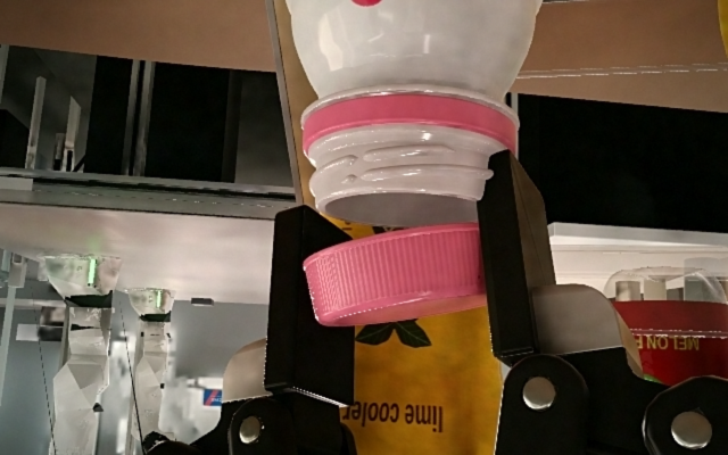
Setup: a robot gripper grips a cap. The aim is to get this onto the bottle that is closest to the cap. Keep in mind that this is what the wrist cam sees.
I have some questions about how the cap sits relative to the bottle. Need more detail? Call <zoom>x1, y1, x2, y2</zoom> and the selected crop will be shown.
<zoom>250, 80, 590, 420</zoom>
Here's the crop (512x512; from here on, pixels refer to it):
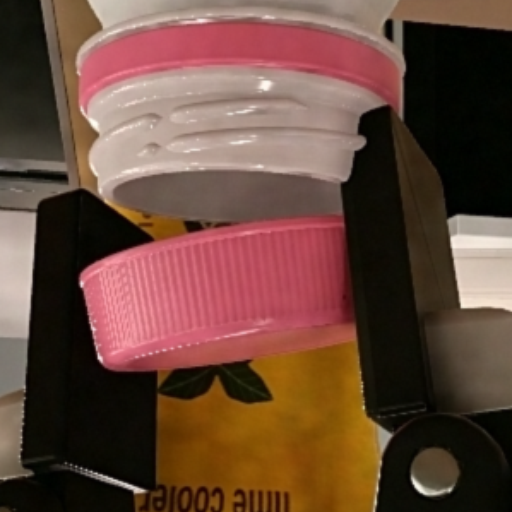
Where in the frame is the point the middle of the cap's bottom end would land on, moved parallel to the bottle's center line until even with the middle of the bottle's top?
x=239, y=207
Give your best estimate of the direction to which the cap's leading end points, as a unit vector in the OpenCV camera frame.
[-0.14, -0.97, 0.22]
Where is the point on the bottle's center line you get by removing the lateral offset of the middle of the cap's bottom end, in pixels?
x=233, y=250
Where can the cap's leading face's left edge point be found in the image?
x=80, y=280
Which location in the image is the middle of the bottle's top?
x=234, y=199
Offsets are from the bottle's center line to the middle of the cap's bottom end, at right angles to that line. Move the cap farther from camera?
No
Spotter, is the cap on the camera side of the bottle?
No
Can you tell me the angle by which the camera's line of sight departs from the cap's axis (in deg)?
80°
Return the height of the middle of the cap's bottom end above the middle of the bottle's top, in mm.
6.5 mm
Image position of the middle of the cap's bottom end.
x=237, y=256
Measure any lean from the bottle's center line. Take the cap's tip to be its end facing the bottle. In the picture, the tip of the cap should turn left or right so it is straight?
right
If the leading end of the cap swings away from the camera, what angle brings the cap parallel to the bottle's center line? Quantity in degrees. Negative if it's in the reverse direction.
-1
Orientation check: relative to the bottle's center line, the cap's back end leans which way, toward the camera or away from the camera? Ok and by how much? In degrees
toward, 1°
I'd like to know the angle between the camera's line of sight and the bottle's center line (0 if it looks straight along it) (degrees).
78°
